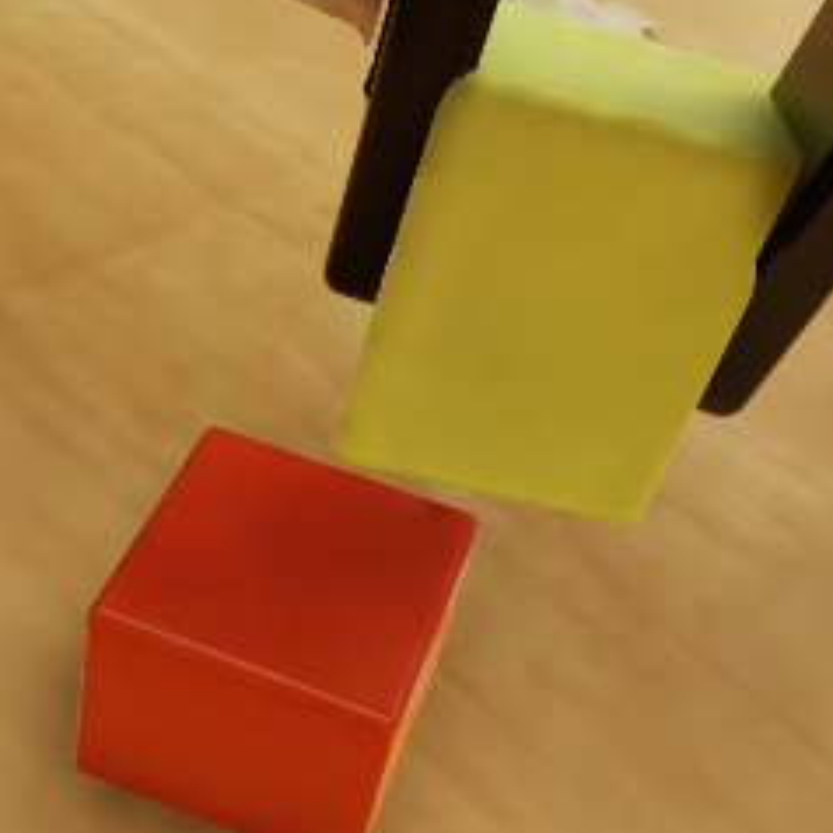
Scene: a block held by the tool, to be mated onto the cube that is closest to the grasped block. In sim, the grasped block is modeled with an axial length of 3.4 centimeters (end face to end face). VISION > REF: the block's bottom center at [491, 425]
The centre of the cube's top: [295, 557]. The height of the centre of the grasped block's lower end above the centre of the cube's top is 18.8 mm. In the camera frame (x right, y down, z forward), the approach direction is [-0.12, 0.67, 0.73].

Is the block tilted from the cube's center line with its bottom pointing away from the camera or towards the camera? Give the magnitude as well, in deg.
Towards, 12 degrees

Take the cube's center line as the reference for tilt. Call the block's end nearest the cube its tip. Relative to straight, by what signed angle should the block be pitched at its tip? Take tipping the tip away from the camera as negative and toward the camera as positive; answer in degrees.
-12°

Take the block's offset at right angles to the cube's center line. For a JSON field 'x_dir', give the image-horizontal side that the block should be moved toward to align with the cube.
left

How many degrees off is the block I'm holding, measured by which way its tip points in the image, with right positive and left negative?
-5°

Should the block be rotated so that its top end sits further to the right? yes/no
no

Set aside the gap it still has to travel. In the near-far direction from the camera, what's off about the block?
It's too far from the camera.

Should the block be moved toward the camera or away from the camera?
toward the camera
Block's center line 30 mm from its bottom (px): [611, 122]
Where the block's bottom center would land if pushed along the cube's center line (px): [449, 560]
